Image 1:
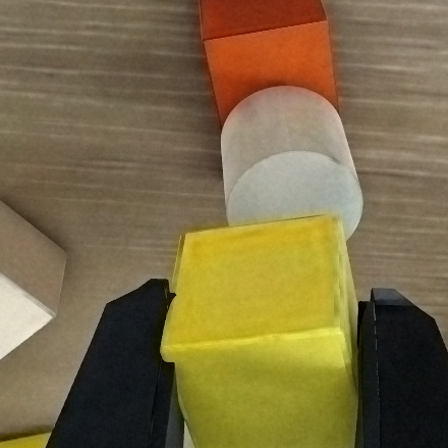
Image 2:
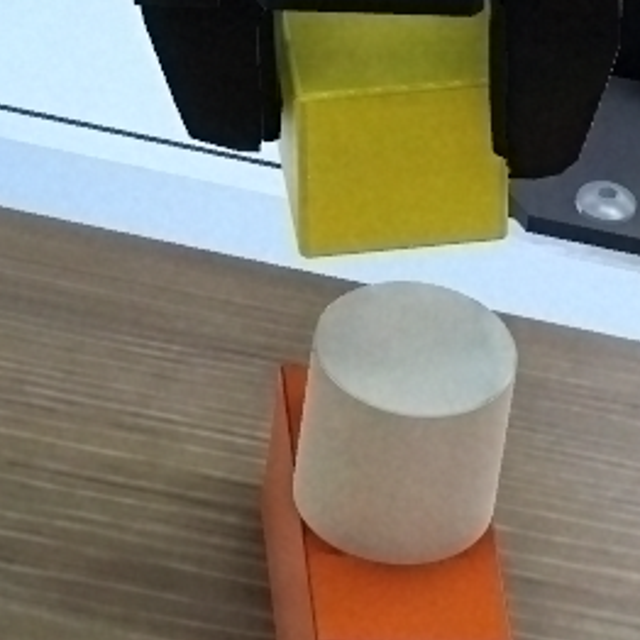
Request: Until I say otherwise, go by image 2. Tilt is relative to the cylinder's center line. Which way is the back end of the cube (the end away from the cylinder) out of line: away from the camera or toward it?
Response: Toward it

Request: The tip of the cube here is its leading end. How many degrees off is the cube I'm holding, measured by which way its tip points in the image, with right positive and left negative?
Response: 7°

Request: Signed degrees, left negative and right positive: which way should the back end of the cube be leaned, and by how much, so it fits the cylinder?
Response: +7°

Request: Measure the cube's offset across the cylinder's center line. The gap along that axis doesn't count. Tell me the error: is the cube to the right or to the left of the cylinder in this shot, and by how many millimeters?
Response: To the left, 7.2 millimeters

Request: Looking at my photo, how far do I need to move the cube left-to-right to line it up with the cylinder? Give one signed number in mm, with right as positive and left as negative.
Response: +7.2 mm

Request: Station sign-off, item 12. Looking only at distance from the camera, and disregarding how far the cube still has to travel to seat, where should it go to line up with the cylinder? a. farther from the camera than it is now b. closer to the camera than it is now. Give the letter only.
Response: b

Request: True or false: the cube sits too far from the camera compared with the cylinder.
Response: True

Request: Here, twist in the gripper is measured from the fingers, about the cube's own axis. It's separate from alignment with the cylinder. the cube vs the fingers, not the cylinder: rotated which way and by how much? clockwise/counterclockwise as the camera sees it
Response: counterclockwise, 11°

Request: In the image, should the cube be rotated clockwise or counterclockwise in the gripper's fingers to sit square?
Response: clockwise
